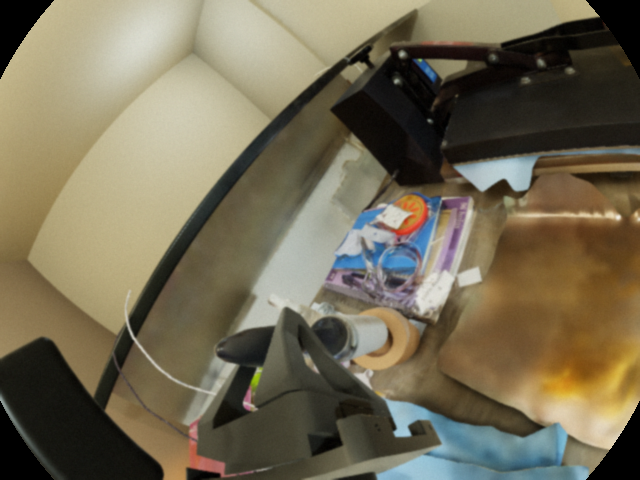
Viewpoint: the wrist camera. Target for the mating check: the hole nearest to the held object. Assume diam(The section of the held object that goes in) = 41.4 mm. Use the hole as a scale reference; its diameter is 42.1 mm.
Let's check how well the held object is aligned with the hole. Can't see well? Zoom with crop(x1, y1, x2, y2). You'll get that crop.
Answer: crop(310, 290, 430, 410)
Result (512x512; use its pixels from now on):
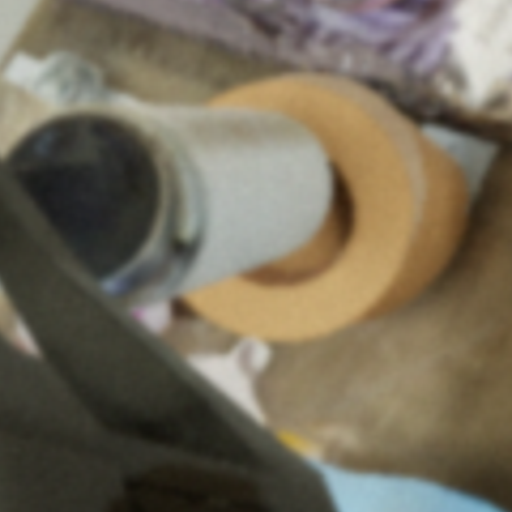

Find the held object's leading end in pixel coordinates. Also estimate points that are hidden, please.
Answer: (257, 185)

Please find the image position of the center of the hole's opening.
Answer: (277, 214)

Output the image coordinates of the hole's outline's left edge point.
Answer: (202, 212)

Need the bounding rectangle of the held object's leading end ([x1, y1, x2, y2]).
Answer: [185, 109, 333, 260]

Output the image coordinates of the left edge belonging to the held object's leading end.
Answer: (185, 183)

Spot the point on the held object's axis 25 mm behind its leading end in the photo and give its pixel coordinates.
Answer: (227, 190)

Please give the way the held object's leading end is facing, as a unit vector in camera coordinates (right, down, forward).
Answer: [0.48, 0.29, 0.83]

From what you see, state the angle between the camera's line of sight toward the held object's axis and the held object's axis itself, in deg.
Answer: 17

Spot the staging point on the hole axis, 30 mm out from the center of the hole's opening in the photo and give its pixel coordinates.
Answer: (251, 236)

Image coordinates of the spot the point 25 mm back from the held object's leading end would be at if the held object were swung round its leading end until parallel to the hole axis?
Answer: (233, 200)

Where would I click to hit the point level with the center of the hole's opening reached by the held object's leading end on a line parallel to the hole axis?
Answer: (263, 181)

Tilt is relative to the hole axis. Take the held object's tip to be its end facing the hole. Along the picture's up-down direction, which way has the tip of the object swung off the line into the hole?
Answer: Downward

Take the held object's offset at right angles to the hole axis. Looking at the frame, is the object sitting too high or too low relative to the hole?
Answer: Too high

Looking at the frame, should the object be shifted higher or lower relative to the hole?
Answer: Lower

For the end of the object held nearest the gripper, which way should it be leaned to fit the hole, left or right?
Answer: right

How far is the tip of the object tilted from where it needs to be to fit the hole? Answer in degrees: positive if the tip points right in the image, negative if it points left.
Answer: +4°
